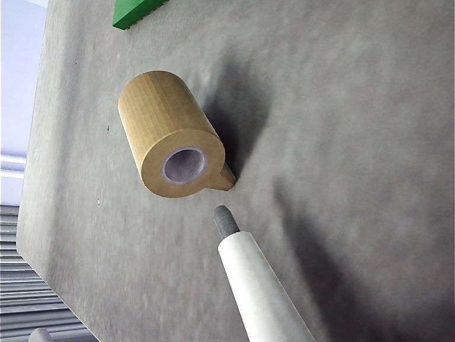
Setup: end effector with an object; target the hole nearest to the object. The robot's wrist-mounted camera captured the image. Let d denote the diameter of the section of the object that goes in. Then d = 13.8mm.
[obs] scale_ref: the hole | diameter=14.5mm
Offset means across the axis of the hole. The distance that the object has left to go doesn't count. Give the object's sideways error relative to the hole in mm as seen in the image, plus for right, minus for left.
+4 mm
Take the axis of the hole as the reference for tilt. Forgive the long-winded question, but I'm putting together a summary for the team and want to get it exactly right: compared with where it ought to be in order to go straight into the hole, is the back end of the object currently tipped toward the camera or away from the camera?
Away
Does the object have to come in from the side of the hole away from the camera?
Yes
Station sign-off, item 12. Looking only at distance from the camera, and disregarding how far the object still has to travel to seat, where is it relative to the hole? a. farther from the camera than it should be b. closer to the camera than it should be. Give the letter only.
a
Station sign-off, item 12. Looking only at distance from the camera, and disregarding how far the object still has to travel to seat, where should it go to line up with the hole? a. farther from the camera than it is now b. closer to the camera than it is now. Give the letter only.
b
